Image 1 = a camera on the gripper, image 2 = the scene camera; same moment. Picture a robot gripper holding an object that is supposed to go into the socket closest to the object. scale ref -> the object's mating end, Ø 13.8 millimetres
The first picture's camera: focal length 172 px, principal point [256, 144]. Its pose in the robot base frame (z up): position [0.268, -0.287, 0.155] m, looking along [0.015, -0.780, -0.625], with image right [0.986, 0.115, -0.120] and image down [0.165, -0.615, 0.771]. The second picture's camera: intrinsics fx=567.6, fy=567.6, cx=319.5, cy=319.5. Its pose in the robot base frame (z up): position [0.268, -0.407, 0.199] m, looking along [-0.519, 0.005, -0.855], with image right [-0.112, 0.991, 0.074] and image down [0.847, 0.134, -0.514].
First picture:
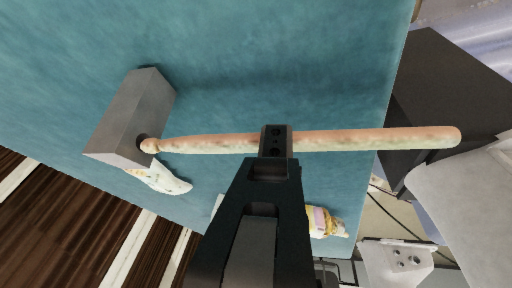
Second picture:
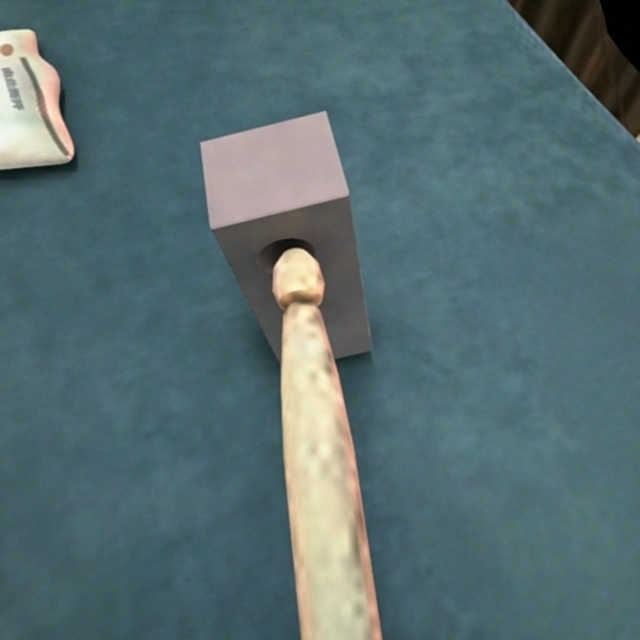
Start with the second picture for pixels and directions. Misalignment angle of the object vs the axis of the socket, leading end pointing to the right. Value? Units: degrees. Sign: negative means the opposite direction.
4
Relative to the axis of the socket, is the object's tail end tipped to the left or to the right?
left
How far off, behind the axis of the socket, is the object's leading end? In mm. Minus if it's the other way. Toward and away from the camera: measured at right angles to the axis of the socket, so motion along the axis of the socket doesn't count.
-5.2
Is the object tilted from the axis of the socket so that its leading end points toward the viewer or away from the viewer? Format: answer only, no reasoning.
toward
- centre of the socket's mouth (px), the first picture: [144, 142]
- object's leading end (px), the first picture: [141, 146]
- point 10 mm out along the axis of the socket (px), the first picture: [153, 142]
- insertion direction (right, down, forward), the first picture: [-0.98, 0.02, 0.22]
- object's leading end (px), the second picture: [294, 250]
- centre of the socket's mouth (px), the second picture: [286, 257]
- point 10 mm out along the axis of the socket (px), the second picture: [292, 286]
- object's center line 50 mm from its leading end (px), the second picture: [315, 427]
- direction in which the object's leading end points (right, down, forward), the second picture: [-0.12, -0.88, 0.45]
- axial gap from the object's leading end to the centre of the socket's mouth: 2.1 mm
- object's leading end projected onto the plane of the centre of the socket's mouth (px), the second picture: [292, 244]
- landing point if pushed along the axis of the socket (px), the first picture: [139, 146]
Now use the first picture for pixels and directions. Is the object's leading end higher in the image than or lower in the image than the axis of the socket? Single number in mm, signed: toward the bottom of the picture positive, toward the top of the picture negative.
3.0
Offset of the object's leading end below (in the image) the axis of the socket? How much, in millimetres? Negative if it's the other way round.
3.0
